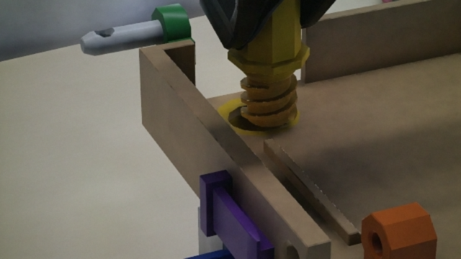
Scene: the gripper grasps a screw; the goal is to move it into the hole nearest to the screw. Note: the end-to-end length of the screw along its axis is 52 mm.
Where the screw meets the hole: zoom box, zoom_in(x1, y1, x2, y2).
zoom_in(200, 0, 430, 230)
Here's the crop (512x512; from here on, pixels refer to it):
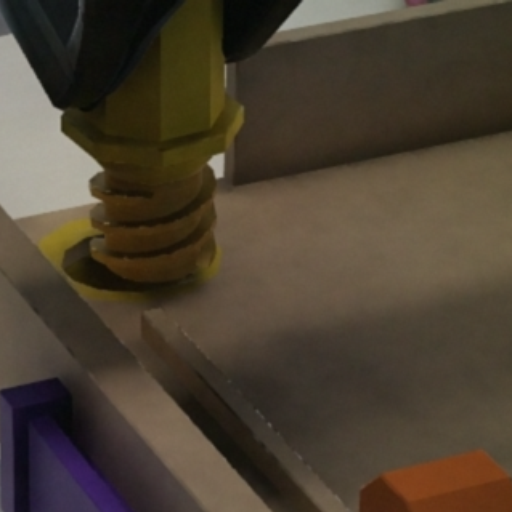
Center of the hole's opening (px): [128, 256]
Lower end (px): [152, 260]
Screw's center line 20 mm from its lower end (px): [152, 136]
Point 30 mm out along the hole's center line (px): [128, 71]
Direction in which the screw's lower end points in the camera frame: [0.02, 0.88, 0.48]
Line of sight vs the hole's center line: 62°
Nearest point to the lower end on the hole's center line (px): [128, 243]
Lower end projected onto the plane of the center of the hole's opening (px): [152, 273]
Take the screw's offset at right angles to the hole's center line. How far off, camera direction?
5.2 mm too close to the camera.
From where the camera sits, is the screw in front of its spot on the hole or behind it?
in front
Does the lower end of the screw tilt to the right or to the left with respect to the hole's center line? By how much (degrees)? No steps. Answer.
Right, 1°
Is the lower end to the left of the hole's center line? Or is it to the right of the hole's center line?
Right
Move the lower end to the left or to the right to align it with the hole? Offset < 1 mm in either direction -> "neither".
Left
